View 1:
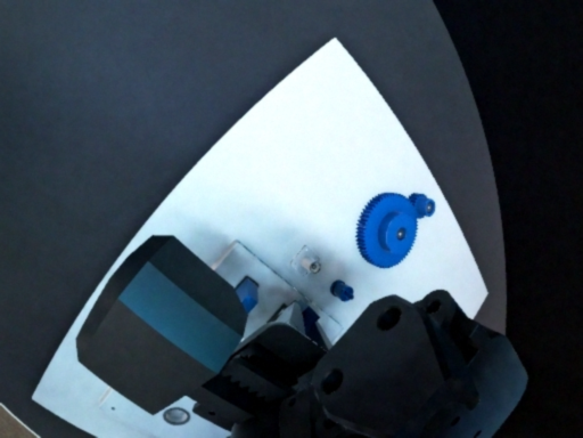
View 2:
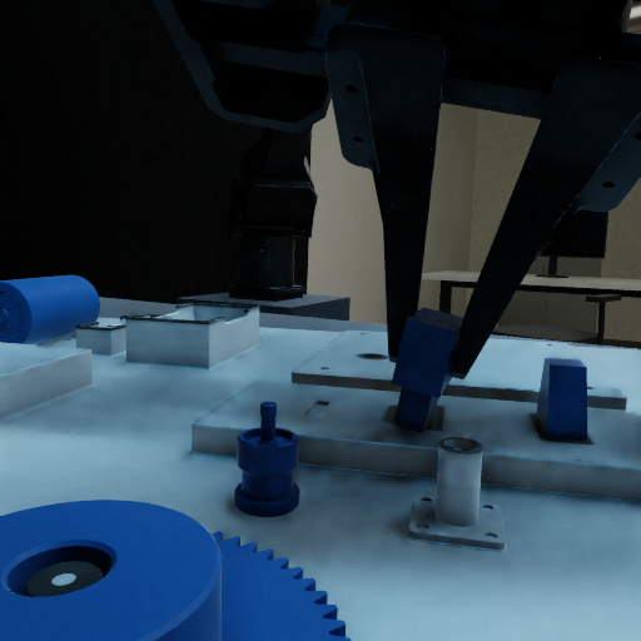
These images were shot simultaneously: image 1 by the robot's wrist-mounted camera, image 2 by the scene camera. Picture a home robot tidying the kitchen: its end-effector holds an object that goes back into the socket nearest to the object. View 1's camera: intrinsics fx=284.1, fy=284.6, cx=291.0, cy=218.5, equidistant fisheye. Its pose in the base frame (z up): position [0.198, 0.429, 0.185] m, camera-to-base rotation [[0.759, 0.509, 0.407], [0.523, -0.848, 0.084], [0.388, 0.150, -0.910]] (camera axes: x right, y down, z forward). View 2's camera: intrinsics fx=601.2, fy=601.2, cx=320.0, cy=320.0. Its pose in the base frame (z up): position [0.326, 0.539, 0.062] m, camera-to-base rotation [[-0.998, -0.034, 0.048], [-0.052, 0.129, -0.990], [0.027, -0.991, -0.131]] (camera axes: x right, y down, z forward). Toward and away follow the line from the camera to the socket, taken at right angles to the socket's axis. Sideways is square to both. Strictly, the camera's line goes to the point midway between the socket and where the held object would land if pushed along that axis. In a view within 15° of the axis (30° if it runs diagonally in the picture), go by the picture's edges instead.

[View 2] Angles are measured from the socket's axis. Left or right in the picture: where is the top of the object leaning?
Right
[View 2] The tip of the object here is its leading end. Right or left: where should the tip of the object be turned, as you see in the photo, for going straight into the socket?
right
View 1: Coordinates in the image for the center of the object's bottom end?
(290, 311)
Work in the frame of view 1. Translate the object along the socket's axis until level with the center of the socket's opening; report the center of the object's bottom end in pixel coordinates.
(289, 309)
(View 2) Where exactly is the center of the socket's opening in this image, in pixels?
(414, 415)
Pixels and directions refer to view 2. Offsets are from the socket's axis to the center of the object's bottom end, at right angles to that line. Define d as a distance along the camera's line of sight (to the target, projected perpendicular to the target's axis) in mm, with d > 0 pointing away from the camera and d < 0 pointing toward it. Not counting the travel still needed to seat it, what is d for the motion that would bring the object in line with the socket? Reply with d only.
10.2
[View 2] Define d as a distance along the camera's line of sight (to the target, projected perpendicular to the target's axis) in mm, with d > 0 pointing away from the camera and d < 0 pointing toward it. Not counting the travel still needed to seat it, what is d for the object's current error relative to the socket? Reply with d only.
-10.2
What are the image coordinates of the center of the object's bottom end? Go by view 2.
(414, 418)
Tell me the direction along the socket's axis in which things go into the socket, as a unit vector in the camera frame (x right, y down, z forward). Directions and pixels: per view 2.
[-0.03, 0.99, 0.13]
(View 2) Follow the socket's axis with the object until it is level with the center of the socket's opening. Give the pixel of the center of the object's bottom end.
(413, 426)
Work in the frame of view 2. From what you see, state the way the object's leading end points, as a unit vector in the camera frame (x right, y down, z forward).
[-0.19, 0.96, 0.22]
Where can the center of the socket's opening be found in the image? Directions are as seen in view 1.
(280, 320)
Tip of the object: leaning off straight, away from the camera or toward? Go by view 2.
Away
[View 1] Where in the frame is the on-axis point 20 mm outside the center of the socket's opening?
(291, 334)
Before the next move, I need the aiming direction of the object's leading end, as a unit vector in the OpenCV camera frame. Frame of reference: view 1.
[-0.30, 0.01, 0.95]
